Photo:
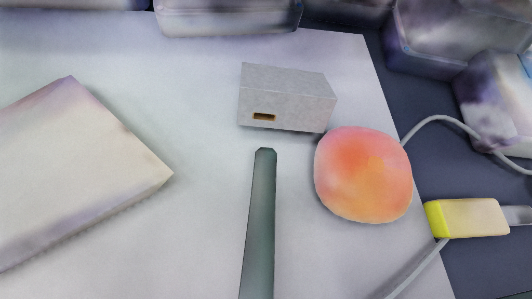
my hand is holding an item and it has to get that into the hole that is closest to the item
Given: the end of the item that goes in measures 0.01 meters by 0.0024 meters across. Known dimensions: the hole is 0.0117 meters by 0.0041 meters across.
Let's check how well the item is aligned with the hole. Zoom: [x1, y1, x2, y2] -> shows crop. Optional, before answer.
[200, 100, 330, 230]
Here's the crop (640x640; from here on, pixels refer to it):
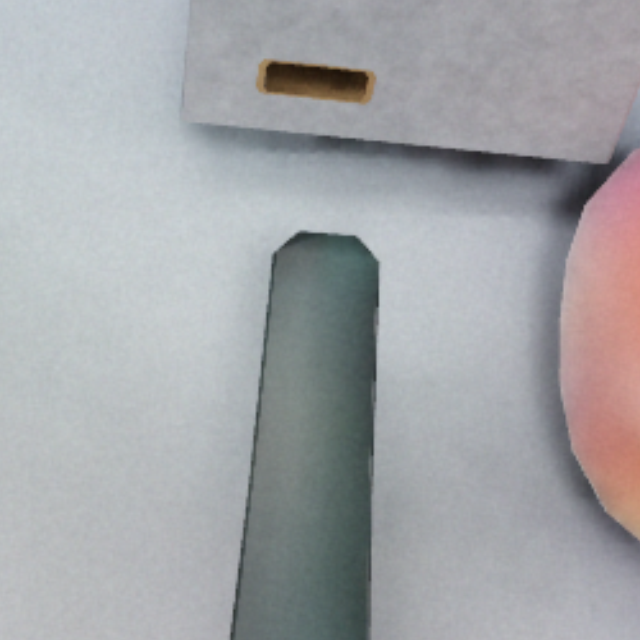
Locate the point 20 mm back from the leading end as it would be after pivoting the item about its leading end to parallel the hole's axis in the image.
[339, 402]
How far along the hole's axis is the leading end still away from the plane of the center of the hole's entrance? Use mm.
27.4 mm
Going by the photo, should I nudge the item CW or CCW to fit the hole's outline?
Nudge it 5° CW.
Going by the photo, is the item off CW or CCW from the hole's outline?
It's off 5° CCW.
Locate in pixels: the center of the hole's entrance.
[316, 81]
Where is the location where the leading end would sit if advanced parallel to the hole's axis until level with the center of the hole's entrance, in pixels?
[315, 79]
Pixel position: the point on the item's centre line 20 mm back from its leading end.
[314, 430]
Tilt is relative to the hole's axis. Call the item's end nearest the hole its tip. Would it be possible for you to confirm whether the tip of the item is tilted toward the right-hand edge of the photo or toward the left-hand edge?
It is tilted toward the right-hand edge.
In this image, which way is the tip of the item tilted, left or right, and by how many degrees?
Right, 7 degrees
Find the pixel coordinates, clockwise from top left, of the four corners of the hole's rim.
[267, 60], [369, 72], [363, 101], [262, 91]
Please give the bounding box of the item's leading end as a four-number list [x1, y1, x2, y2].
[283, 230, 371, 248]
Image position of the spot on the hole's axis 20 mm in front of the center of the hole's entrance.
[324, 192]
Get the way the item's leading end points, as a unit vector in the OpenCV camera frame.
[0.06, -0.80, 0.59]
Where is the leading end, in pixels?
[327, 239]
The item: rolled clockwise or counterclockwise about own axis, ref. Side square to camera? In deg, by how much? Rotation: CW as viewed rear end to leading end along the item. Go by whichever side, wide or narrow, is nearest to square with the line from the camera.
2 degrees clockwise
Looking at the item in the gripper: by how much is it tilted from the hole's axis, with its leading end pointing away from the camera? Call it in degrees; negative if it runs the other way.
-12
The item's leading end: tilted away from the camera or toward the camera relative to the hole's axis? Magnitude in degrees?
12 degrees toward
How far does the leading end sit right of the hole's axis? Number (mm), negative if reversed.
0.0
